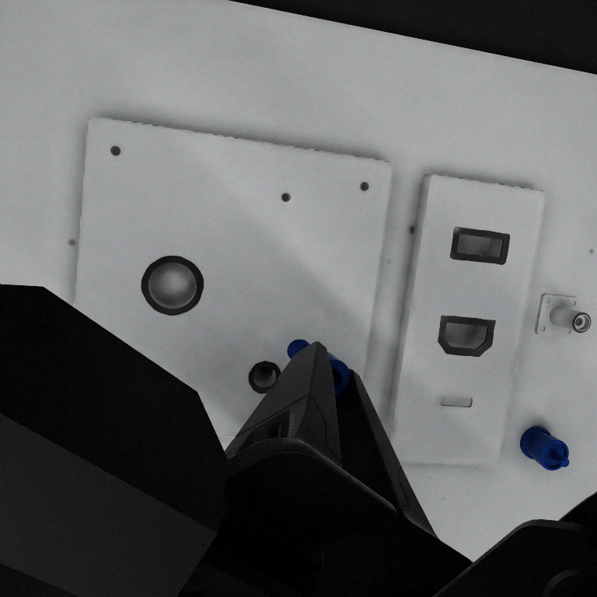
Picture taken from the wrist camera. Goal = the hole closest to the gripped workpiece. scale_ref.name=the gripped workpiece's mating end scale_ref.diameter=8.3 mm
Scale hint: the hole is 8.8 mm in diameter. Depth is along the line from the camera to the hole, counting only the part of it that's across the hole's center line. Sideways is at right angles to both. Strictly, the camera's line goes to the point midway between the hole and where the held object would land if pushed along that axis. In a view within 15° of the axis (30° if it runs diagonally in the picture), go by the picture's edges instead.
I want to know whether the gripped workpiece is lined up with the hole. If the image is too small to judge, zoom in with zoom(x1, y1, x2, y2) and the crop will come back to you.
zoom(190, 260, 350, 420)
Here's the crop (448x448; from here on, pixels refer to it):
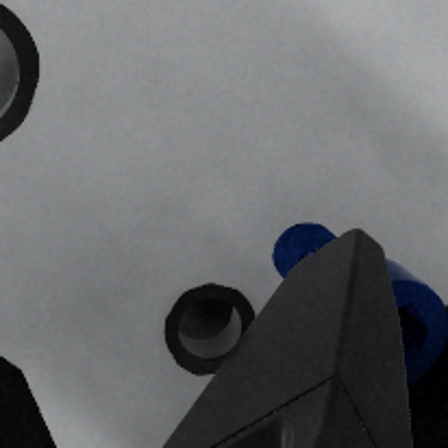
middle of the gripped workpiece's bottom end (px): [303, 251]
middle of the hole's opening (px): [210, 329]
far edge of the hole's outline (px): [225, 356]
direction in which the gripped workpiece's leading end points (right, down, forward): [-0.37, -0.24, 0.90]
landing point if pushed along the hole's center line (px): [279, 220]
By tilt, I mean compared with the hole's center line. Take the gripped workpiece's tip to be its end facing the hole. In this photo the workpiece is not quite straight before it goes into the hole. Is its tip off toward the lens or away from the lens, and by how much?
Toward the lens, 11°
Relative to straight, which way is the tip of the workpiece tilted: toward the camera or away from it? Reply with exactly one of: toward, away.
toward
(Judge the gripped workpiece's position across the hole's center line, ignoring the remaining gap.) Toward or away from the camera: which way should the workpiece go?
Away from the camera
